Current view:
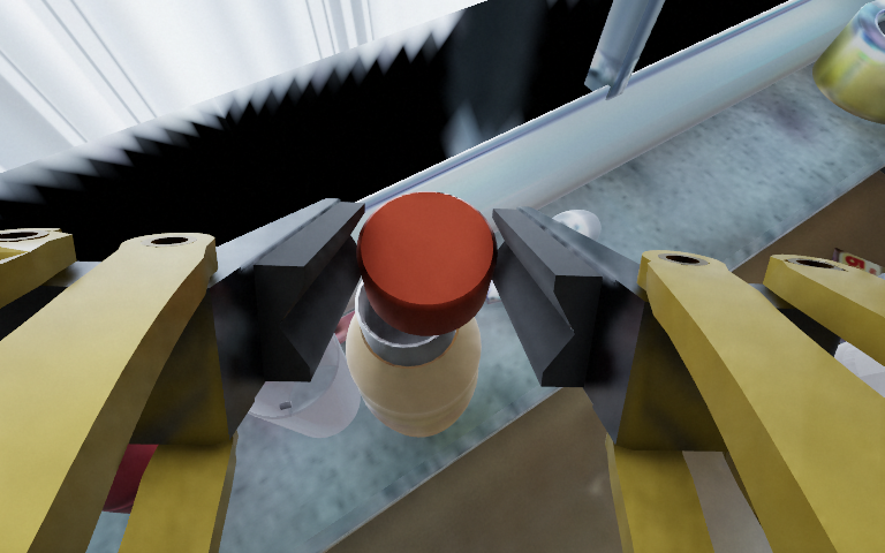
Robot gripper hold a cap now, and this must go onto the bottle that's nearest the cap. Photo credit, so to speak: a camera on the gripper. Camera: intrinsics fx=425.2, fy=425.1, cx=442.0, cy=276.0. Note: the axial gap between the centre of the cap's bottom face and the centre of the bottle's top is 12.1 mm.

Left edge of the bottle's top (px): (354, 304)
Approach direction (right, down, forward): [-0.01, 0.47, 0.88]
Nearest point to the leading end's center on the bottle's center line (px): (404, 283)
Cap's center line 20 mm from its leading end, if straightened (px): (425, 243)
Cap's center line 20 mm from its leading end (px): (427, 244)
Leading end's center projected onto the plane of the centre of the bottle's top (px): (427, 293)
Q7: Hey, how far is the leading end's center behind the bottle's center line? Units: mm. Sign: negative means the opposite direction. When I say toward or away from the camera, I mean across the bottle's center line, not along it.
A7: 1.7
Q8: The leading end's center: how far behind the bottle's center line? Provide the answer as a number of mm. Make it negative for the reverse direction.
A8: 1.7
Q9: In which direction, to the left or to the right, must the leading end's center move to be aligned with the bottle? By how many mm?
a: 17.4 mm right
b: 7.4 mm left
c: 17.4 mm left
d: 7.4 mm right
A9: b
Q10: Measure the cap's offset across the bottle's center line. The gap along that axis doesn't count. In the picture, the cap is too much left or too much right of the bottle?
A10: Too much right
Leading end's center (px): (427, 277)
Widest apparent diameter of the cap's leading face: 124 px
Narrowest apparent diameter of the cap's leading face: 109 px
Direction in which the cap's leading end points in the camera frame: [-0.03, 0.46, 0.88]
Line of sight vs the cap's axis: 28°
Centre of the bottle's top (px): (407, 300)
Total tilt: 1°
